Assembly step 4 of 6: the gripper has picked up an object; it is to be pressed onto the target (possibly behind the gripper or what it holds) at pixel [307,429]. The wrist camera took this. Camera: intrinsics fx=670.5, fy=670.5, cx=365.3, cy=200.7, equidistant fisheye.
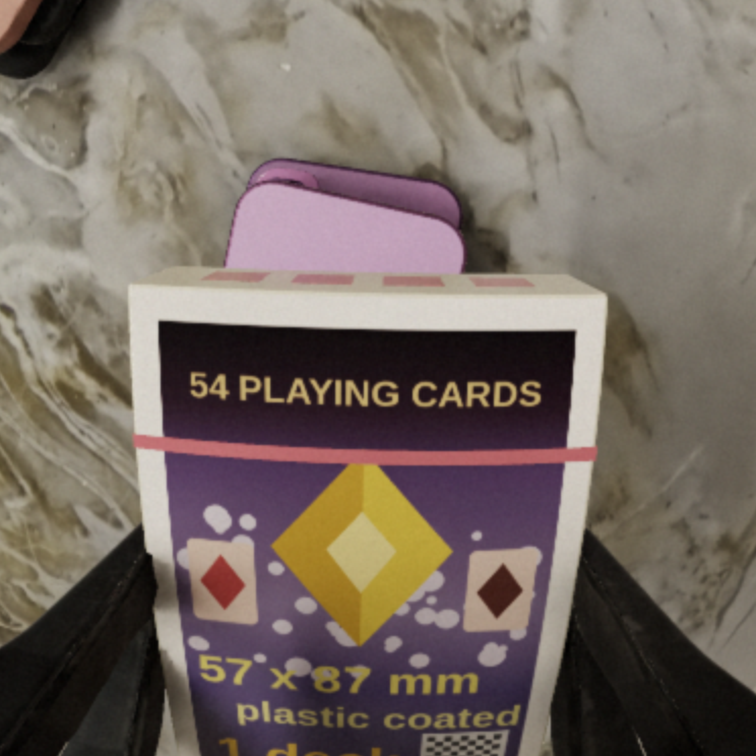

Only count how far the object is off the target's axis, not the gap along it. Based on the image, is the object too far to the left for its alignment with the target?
No
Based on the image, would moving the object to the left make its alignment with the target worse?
No
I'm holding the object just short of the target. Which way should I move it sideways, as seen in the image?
Left.
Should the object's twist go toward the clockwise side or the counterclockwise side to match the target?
clockwise
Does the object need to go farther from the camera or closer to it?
Farther from the camera, by 21 mm.
